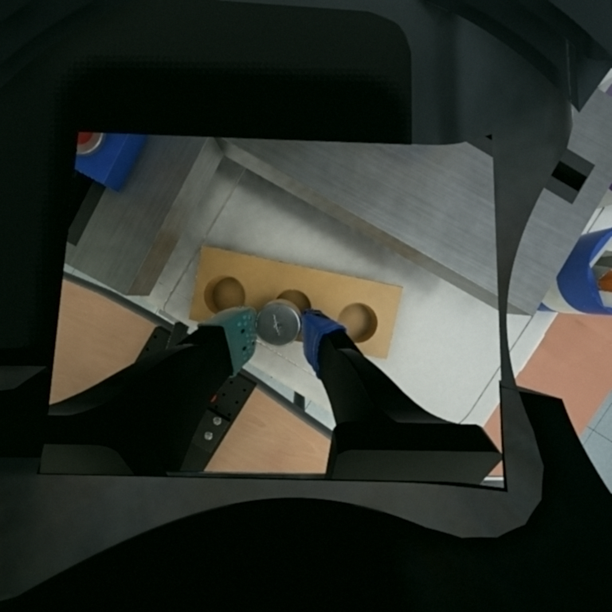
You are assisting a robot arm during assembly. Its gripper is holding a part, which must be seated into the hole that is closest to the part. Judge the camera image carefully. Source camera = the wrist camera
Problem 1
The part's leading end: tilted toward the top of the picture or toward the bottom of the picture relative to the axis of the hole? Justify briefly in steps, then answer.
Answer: Leading end at [280, 319]
20 mm back along its center line: [276, 327]
If it were straight, that would be at [276, 323]
The difference has a component of 4.5 px toward the bottom of the picture
At about 1.98 px/mm, that's 4.5 / 1.98 = 2.3 mm
Its back end leans asin(2.3 / 20) = 7° that way, so its leading end points toward the top of the picture
So: Up
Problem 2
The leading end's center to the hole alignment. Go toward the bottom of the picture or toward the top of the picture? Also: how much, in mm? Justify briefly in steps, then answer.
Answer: Leading end at [280, 319], hole at [291, 309]
Gap along the axis ≈ 6.7 mm
Pushed straight in, it lands at [282, 318]
Its miss has a component of 8.8 px toward the bottom of the picture
Scale that way ≈ 1.6 px/mm
Offset = 8.8 / 1.6 = 5.5 mm
So: Up, 5.5 mm
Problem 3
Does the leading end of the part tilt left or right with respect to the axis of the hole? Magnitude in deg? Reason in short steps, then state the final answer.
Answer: Leading end at [280, 319]
20 mm back along its center line: [276, 327]
If it were straight, that would be at [276, 323]
The difference has a component of 0.0 px left
At about 1.99 px/mm, that's 0.0 / 1.99 = 0.0 mm
Its back end leans asin(0.0 / 20) = 0° that way
So: 0°
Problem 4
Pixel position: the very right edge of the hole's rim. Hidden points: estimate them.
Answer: [311, 309]
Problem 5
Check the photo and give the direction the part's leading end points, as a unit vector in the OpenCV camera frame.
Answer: [-0.01, -0.15, 0.99]
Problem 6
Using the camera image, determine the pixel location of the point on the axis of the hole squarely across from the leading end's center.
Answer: [290, 310]
